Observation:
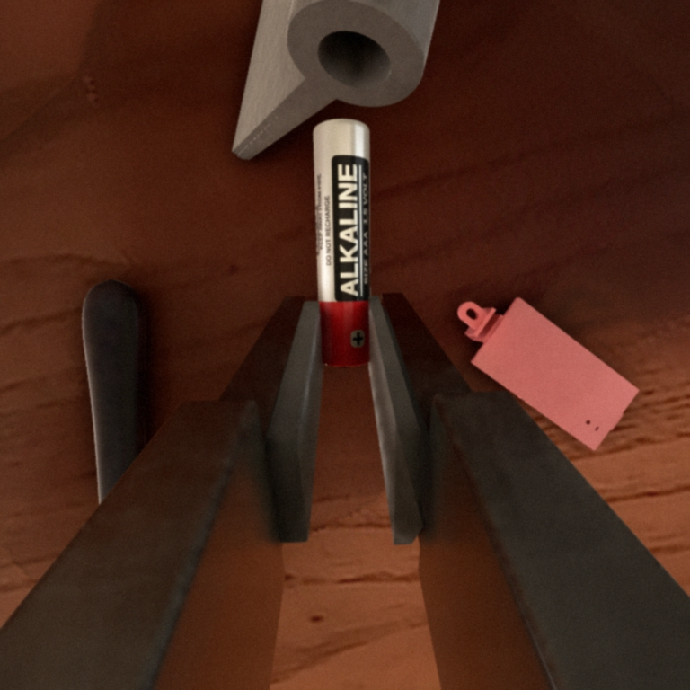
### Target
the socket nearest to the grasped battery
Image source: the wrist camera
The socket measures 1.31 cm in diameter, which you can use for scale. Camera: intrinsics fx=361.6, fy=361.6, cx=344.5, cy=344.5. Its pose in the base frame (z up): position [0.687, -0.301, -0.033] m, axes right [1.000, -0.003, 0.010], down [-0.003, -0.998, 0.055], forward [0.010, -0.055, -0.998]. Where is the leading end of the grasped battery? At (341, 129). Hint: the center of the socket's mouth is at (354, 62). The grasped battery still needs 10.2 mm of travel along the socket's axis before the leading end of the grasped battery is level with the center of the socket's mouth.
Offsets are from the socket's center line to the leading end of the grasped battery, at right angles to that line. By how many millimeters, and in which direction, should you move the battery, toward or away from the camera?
2.6 mm toward the camera
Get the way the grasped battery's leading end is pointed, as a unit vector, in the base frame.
[-0.02, 0.99, 0.11]
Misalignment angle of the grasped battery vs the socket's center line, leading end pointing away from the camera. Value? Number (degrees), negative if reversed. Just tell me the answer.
-5
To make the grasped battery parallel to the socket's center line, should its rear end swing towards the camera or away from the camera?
towards
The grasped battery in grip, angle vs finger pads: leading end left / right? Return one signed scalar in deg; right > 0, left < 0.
1
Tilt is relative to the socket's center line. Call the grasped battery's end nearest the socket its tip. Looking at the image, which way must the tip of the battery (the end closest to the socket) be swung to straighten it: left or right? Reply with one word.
right
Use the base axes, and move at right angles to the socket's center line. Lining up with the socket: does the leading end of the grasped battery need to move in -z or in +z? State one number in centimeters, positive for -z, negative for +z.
-0.26
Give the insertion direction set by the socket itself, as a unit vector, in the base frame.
[0.22, 0.97, 0.00]
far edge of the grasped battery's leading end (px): (338, 140)
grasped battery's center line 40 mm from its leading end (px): (345, 345)
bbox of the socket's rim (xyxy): [317, 30, 390, 88]
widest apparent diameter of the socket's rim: 77 px
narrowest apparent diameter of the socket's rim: 53 px
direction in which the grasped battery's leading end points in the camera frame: [-0.02, -0.99, -0.16]
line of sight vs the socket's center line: 56 deg
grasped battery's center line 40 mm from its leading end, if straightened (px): (294, 342)
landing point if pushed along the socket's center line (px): (353, 73)
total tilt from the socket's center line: 15 deg
